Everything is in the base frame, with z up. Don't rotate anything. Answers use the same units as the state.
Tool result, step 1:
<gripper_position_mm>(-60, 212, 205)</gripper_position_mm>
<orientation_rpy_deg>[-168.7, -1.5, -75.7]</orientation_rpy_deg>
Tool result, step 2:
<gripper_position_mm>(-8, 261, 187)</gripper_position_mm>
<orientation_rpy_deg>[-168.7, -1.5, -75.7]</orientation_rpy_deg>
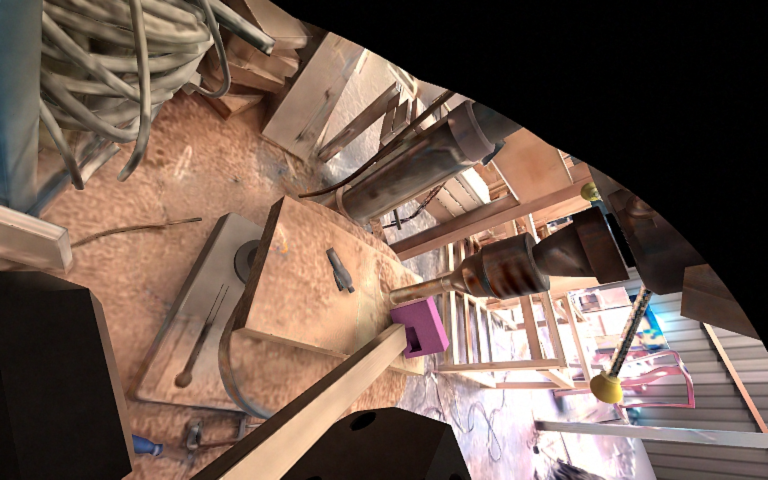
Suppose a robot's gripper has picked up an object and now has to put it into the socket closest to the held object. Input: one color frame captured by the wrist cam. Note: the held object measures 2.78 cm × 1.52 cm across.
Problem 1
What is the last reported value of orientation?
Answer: [-168.7, -1.5, -75.7]
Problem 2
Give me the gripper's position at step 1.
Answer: (-60, 212, 205)
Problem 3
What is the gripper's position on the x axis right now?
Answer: -8
